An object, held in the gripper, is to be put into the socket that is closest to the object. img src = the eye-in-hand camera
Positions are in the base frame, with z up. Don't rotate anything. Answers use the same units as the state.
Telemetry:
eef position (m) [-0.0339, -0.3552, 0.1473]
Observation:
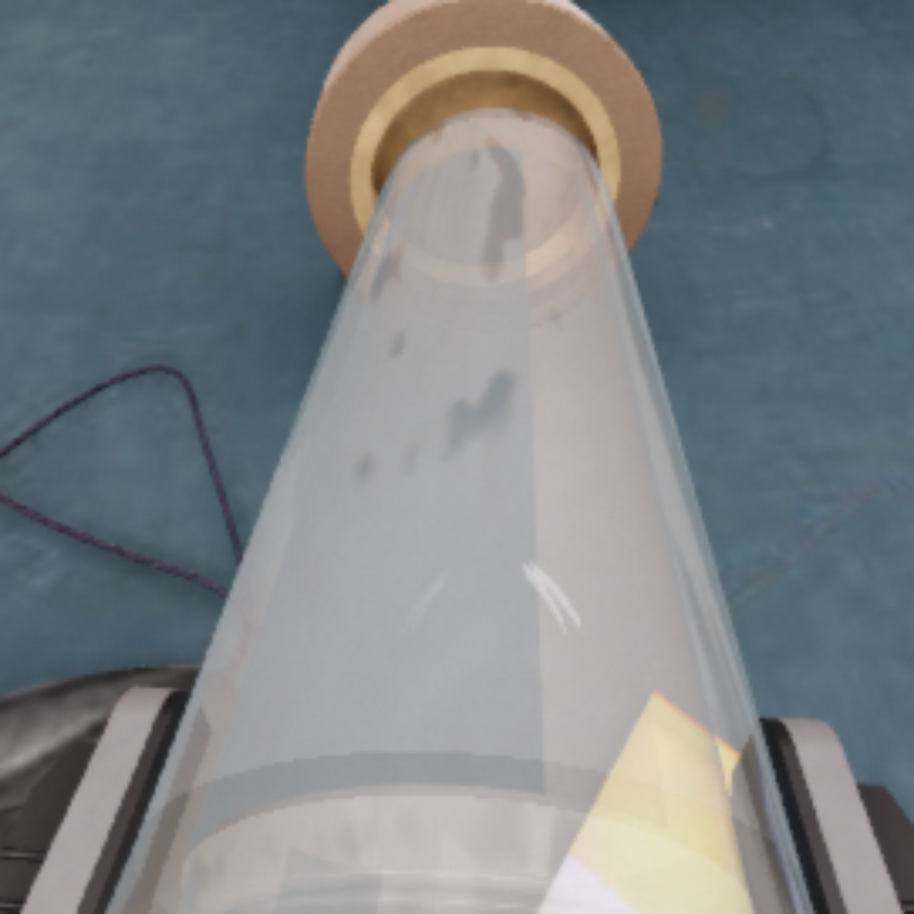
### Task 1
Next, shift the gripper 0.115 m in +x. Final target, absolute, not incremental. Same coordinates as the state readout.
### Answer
[0.0811, -0.3552, 0.1473]
